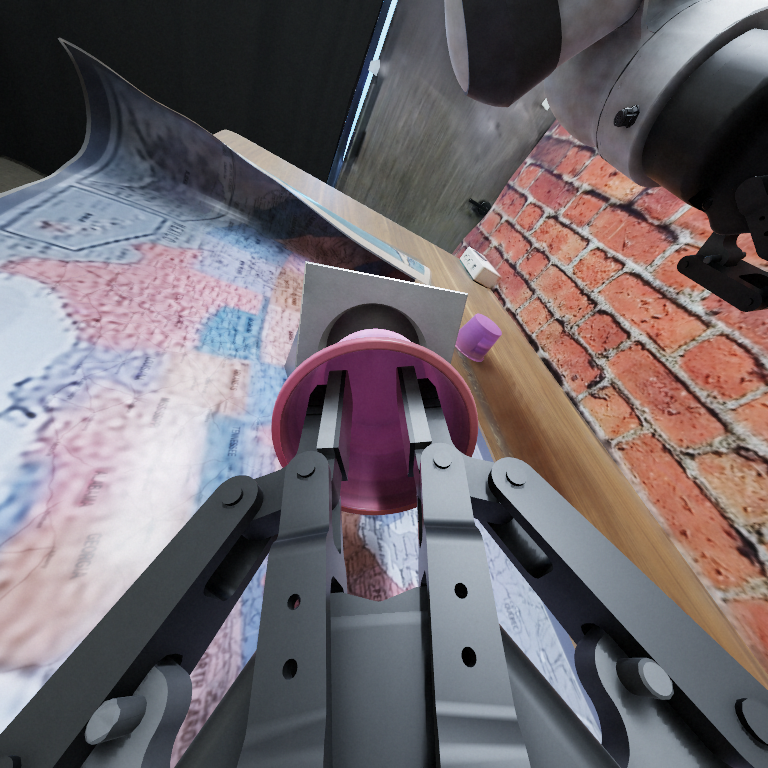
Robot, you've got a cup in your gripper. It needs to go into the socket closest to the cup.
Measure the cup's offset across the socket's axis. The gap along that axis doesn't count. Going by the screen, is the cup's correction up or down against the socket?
The correction is up on the screen.
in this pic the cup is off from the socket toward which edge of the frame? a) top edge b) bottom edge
b
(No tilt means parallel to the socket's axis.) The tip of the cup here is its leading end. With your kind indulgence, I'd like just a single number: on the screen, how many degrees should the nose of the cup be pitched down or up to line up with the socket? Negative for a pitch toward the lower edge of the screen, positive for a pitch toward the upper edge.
-7°
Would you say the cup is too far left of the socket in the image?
No
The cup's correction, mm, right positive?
-1 mm
